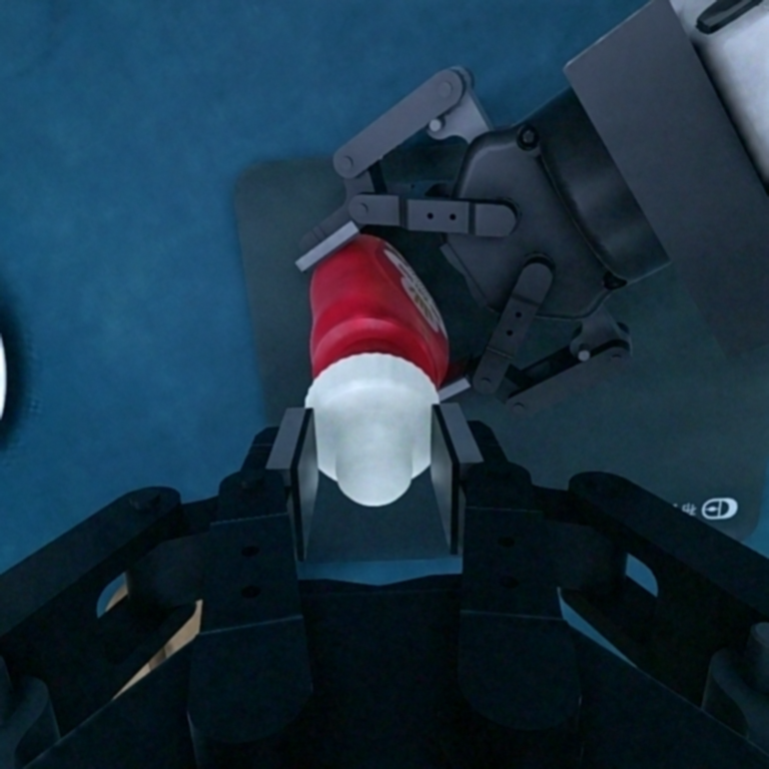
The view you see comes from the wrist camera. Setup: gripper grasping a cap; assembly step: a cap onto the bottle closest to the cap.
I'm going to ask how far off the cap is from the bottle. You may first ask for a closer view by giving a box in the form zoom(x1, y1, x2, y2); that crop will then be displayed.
zoom(240, 260, 490, 510)
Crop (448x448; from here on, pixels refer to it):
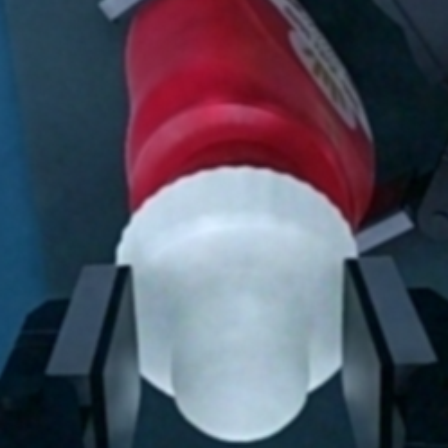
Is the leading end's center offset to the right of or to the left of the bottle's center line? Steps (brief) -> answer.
Leading end at [237, 269], bottle at [236, 236]
Gap along the axis ≈ 22.2 mm
Pushed straight on, it lands at [243, 223]
Its miss has a component of 5.1 px right
Scale that way ≈ 5.55 px/mm
Offset = 5.1 / 5.55 = 0.9 mm
Answer: right
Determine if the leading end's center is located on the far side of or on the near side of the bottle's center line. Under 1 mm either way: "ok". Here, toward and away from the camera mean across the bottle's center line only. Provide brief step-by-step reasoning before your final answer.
Leading end at [237, 269], bottle at [236, 236]
Gap along the axis ≈ 22.2 mm
Pushed straight on, it lands at [243, 223]
Its miss has a component of 14.1 px to the near side
Scale that way ≈ 5.21 px/mm
Offset = 14.1 / 5.21 = 2.7 mm
Answer: near side
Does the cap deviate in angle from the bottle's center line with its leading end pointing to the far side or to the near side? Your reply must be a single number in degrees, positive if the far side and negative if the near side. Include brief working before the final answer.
If it were straight, the cap would be seen about 22° from end-on
It's seen about 36° from end-on
Its rear end leans 36 - 22 = 14° to the far side, so its leading end points to the near side
Answer: -14
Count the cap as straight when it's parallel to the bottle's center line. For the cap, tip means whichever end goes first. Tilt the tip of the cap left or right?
Right
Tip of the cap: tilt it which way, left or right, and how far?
5° to the right
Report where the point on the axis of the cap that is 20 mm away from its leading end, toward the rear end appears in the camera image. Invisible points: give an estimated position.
[239, 350]
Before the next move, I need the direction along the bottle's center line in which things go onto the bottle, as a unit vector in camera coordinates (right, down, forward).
[0.03, -0.33, 0.94]
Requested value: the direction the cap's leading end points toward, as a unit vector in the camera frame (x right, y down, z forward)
[-0.03, -0.55, 0.83]
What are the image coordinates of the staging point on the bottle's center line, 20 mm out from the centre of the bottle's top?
[230, 279]
